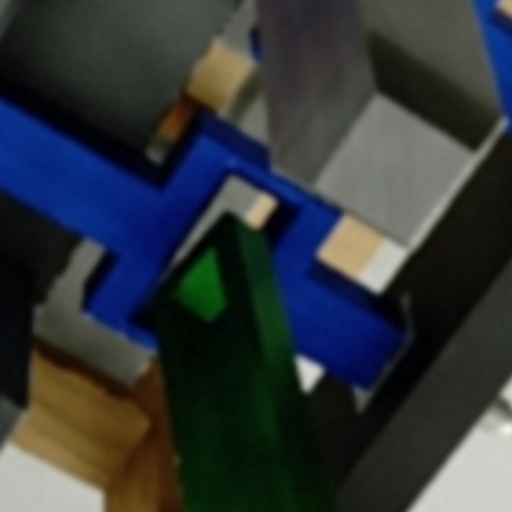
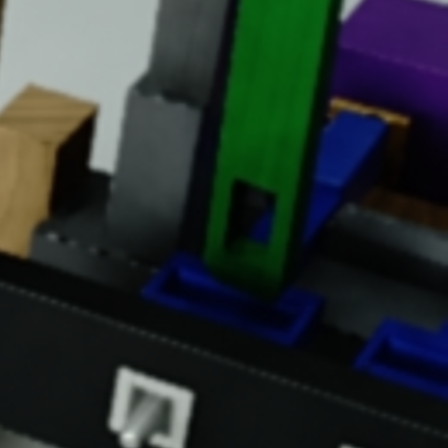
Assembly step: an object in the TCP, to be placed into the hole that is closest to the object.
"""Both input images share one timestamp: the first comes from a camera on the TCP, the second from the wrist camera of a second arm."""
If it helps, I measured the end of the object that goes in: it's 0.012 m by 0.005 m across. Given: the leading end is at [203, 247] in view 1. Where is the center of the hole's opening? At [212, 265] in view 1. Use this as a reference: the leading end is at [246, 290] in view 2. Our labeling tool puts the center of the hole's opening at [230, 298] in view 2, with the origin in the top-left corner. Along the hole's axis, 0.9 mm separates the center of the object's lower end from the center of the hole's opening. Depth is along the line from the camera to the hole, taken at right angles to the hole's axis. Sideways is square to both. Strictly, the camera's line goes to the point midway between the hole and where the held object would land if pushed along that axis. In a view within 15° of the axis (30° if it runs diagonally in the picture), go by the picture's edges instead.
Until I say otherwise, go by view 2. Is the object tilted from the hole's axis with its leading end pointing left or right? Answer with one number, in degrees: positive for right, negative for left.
2

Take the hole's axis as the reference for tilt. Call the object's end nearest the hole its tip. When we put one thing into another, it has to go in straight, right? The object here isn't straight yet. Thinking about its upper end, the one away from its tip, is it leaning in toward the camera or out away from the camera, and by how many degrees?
In toward the camera, 5 degrees.

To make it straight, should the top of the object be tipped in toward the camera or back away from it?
It should be tipped 5 degrees back away from the camera.

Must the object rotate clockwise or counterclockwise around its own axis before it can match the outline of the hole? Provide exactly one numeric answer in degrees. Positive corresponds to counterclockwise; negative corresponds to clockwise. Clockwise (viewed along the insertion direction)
7

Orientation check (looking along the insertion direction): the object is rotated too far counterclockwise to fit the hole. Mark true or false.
False

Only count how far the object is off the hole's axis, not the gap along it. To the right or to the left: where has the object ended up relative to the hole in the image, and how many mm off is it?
To the right, 1.9 mm

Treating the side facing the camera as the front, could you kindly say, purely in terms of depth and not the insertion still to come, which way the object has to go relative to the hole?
Toward the front
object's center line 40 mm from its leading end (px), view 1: [253, 486]
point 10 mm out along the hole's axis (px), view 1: [215, 313]
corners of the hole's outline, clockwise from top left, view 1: [230, 172], [294, 210], [195, 353], [132, 318]
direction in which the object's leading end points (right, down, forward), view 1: [-0.18, -0.65, 0.74]
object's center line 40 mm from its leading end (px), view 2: [283, 55]
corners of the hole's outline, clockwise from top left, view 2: [179, 268], [301, 307], [284, 331], [160, 290]
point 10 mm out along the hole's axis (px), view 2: [242, 239]
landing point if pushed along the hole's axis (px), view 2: [245, 296]
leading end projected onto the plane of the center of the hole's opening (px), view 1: [203, 243]

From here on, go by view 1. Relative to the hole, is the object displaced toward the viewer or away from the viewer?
Toward the viewer

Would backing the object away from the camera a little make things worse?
No
